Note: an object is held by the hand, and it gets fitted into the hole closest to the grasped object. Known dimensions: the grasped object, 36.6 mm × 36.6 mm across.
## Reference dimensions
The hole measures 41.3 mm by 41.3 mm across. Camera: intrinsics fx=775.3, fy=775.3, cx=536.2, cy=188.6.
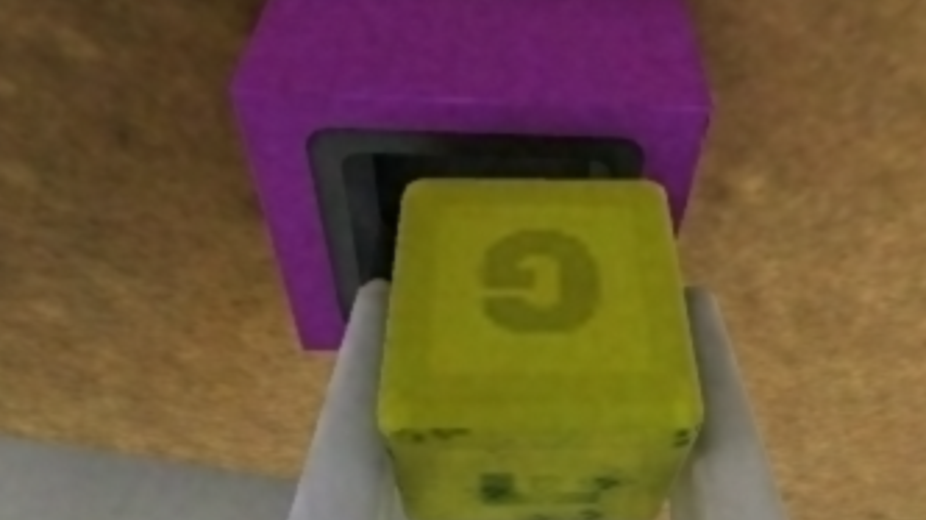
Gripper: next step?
Swing the object's tail end 5° toward the camera, pivoting on its leading end. Move the object 8.9 mm left and 8.5 mm away from the camera. Then push it straight in.
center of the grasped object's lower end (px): (531, 249)
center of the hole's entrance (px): (476, 246)
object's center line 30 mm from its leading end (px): (536, 436)
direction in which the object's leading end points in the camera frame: [-0.02, -0.76, 0.65]
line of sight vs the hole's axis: 49°
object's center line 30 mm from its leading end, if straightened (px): (533, 427)
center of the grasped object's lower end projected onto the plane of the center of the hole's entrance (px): (531, 213)
